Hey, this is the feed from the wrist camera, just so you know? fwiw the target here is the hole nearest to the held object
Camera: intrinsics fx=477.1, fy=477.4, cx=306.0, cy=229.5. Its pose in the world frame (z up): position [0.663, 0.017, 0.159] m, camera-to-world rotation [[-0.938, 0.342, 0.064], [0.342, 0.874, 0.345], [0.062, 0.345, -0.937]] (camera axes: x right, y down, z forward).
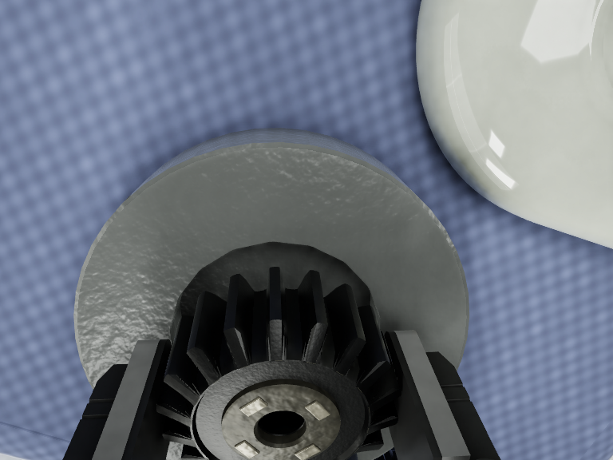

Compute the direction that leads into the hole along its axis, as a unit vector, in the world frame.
[0.00, 0.00, -1.00]

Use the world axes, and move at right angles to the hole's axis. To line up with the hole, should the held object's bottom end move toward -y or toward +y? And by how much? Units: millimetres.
0.6 mm -y

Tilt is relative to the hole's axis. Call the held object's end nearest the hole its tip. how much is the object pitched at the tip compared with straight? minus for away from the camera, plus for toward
+9°

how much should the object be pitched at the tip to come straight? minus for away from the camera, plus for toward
-9°

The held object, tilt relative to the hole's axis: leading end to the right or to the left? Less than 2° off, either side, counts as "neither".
neither

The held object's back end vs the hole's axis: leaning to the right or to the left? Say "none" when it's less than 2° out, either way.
none

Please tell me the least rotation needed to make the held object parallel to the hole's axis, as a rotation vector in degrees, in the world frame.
[8, -3, 0]
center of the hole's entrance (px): [277, 339]
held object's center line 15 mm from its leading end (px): [280, 400]
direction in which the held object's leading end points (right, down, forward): [-0.07, -0.49, 0.87]
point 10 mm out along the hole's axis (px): [277, 362]
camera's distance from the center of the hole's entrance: 12.7 cm
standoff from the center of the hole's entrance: 5.3 mm
